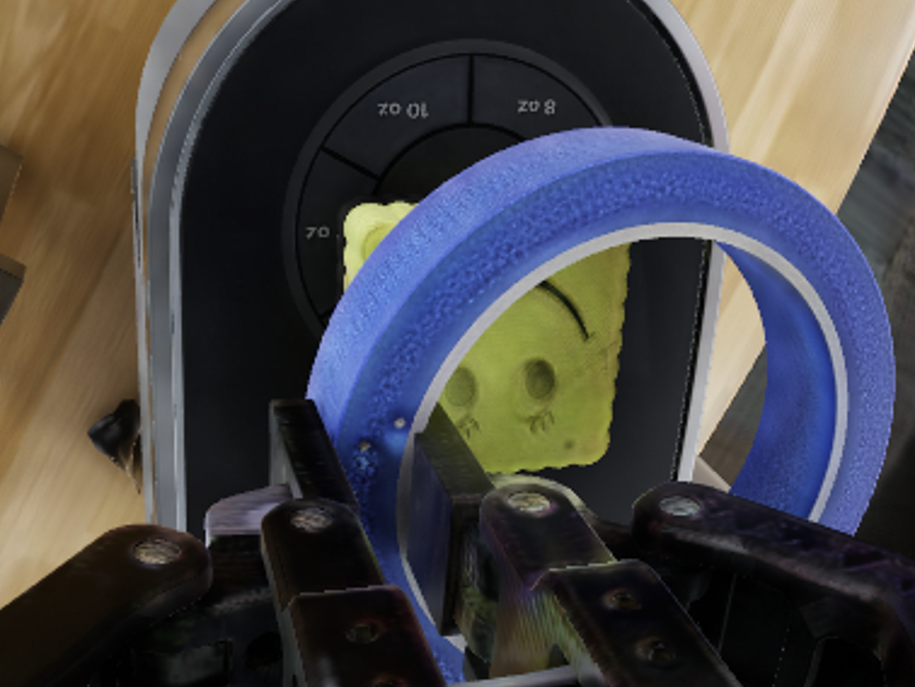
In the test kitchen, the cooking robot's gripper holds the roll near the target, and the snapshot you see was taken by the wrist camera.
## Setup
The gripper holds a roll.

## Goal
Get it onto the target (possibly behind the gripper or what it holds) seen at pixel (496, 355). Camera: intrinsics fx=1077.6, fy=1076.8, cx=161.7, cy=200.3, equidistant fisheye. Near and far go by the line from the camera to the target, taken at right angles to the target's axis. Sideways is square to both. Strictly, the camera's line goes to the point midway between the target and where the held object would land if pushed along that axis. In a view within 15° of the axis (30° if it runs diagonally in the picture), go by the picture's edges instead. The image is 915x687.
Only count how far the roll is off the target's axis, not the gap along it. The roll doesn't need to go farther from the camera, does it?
No, it doesn't.

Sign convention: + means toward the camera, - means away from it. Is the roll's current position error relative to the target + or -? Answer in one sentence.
The error is -.

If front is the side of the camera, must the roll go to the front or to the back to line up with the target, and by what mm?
To the front, 17.1 mm.

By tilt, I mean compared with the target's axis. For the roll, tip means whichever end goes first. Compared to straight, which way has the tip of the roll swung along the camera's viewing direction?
Away from the camera

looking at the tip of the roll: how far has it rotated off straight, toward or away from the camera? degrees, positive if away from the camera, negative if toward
+3°

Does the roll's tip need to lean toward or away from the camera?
It needs to lean toward the camera.

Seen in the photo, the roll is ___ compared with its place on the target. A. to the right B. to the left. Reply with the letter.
A

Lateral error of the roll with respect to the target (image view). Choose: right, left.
Right
